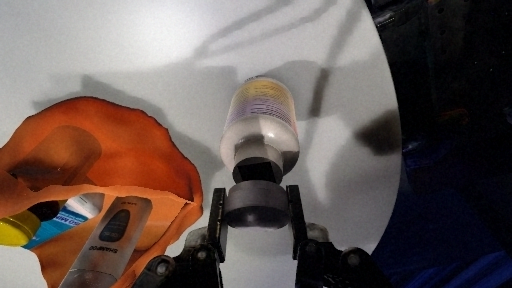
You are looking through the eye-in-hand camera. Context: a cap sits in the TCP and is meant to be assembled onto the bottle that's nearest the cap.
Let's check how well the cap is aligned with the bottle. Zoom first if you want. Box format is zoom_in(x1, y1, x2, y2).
zoom_in(200, 130, 300, 230)
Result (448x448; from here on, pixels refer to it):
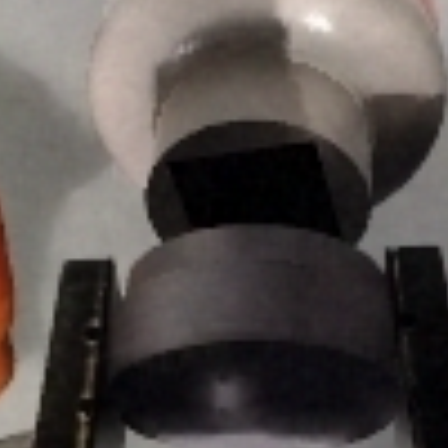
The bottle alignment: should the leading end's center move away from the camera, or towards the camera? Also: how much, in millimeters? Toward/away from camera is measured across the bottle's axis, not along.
8.7 mm towards
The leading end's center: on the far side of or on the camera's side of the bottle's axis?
far side
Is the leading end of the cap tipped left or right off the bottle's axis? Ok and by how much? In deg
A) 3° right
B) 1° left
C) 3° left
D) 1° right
C
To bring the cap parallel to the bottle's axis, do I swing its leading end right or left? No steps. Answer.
right
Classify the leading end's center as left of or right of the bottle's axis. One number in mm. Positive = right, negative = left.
0.7
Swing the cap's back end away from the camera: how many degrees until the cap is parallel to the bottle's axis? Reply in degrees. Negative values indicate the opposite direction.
-14
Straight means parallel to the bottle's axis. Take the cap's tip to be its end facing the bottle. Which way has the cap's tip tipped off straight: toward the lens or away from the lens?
Toward the lens, by 14°.
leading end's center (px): (256, 291)
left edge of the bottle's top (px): (143, 198)
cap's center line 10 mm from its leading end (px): (255, 358)
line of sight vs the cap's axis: 63°
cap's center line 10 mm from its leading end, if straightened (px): (252, 348)
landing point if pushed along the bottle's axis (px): (259, 250)
